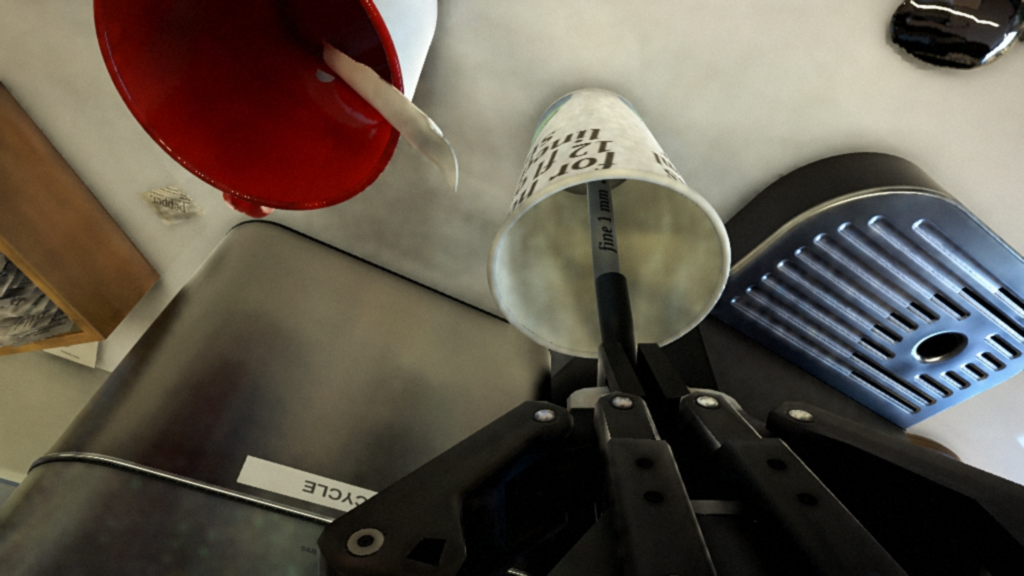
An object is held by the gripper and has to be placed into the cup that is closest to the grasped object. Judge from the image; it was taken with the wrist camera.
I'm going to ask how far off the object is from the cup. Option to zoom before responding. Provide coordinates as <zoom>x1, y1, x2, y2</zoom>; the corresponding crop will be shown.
<zoom>380, 100, 790, 510</zoom>
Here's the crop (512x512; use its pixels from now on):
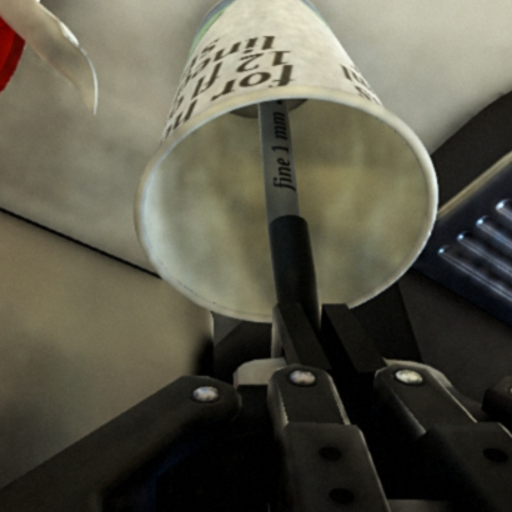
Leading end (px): [287, 228]
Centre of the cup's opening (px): [282, 224]
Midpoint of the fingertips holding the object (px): [304, 341]
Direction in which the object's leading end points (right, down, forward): [0.02, -0.75, 0.66]
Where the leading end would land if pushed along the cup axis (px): [287, 225]
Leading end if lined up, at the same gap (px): [282, 227]
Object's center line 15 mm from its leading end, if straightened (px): [292, 262]

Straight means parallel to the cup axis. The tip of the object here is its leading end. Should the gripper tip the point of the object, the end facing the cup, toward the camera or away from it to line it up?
Away from it

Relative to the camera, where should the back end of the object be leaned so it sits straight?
Toward the camera
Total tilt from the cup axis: 8°
